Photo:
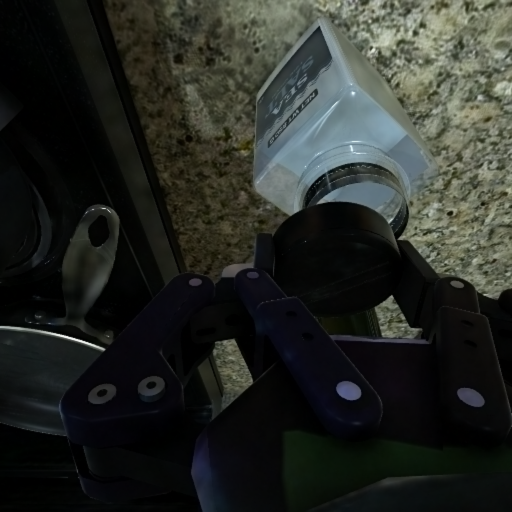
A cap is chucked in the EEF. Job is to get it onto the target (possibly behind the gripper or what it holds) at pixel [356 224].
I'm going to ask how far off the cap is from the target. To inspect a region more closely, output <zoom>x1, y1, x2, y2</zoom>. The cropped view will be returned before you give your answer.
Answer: <zoom>180, 60, 460, 340</zoom>
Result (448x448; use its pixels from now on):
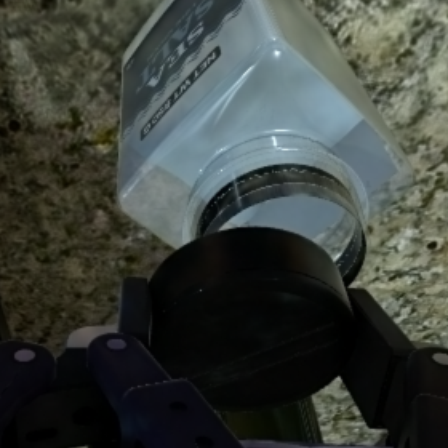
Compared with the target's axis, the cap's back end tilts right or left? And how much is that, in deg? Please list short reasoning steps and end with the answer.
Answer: Leading end at [240, 302]
10 mm back along its center line: [244, 328]
If it were straight, that would be at [245, 327]
The difference has a component of 0.7 px left
At about 3.76 px/mm, that's 0.7 / 3.76 = 0.2 mm
Its back end leans asin(0.2 / 10) = 1° that way, so its leading end points right
Answer: left, 1°
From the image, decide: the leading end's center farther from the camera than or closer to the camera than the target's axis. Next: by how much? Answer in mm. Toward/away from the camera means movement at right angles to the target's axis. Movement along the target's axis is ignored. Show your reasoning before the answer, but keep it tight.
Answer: Leading end at [240, 302], target at [282, 263]
Gap along the axis ≈ 9.9 mm
Pushed straight on, it lands at [236, 278]
Its miss has a component of 4.8 px farther from the camera
Scale that way ≈ 2.55 px/mm
Offset = 4.8 / 2.55 = 1.9 mm
Answer: farther, 1.9 mm
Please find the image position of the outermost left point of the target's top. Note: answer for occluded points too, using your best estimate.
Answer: [199, 282]
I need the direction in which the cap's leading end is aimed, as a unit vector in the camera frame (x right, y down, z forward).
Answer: [0.03, -0.72, 0.69]
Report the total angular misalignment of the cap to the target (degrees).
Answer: 1°
